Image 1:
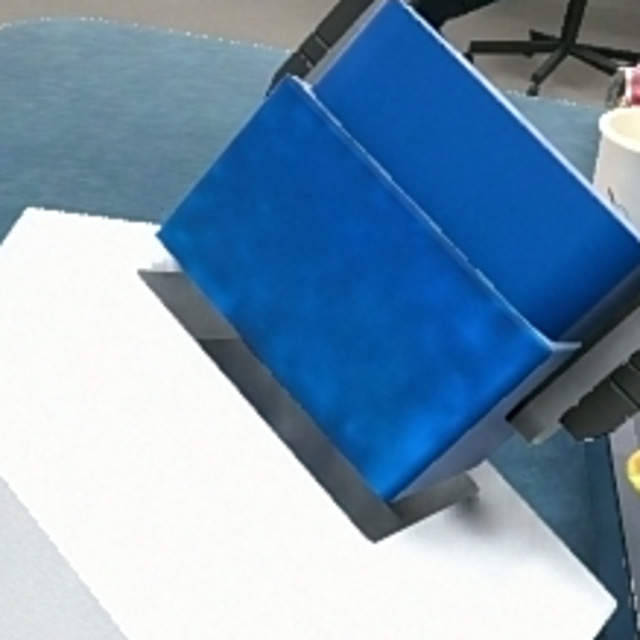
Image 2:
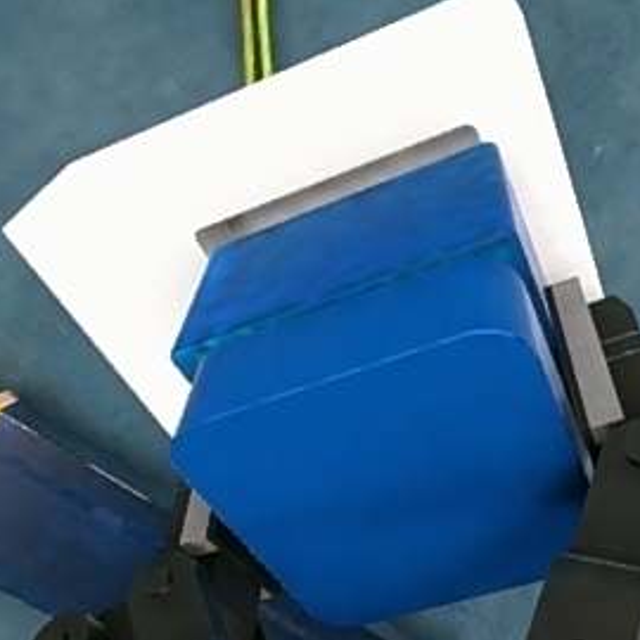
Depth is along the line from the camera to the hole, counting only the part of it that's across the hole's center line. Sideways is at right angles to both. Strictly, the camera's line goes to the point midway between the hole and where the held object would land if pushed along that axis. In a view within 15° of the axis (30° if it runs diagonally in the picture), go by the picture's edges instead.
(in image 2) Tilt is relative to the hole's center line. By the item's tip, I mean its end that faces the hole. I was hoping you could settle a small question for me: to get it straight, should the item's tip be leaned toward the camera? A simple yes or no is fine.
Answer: No
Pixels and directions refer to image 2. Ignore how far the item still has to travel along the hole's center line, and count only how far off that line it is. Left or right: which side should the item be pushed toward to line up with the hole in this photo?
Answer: left
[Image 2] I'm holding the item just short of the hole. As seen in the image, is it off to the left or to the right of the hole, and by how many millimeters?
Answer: To the right, 4.3 mm
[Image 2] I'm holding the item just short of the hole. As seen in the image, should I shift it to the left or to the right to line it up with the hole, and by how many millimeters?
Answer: To the left, 4.3 mm
